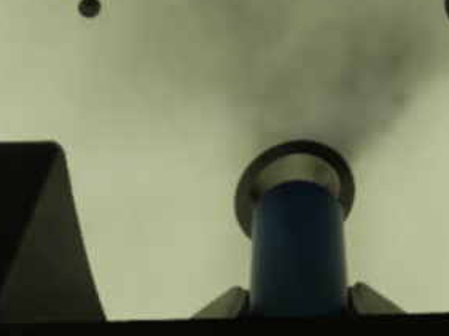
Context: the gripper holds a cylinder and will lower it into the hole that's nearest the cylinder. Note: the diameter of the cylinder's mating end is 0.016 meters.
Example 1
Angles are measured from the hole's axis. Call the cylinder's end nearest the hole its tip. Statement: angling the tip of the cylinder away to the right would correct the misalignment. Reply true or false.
false
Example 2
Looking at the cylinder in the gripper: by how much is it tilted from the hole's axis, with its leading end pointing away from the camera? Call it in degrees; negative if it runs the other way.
-2
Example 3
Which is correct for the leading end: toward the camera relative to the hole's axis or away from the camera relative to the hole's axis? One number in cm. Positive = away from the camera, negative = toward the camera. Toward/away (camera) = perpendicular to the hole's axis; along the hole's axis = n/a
0.03
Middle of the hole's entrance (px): (295, 197)
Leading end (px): (298, 217)
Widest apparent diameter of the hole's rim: 96 px
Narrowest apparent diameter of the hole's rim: 83 px
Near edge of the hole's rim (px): (285, 155)
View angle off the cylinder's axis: 40°
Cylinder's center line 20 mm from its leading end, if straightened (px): (318, 301)
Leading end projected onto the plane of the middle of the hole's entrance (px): (293, 199)
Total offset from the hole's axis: 0.05 cm
